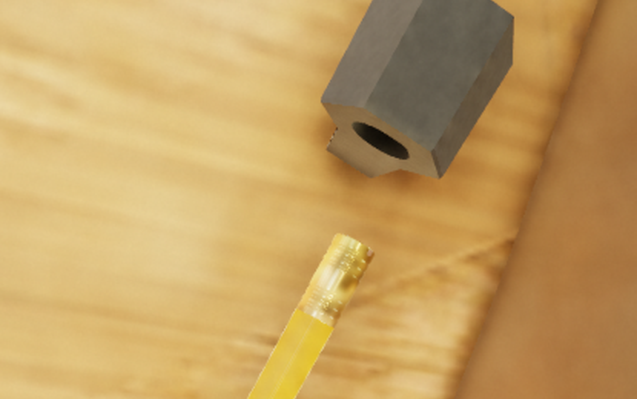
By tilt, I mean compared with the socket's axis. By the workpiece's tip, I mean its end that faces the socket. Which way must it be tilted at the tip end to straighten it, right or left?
right

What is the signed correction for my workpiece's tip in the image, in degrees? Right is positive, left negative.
1.9°

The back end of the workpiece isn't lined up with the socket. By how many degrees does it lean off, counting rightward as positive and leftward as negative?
+1.9°

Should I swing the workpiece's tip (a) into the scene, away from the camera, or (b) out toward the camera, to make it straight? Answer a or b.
b

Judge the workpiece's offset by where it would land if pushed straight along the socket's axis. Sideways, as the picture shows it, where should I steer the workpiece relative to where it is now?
Further left
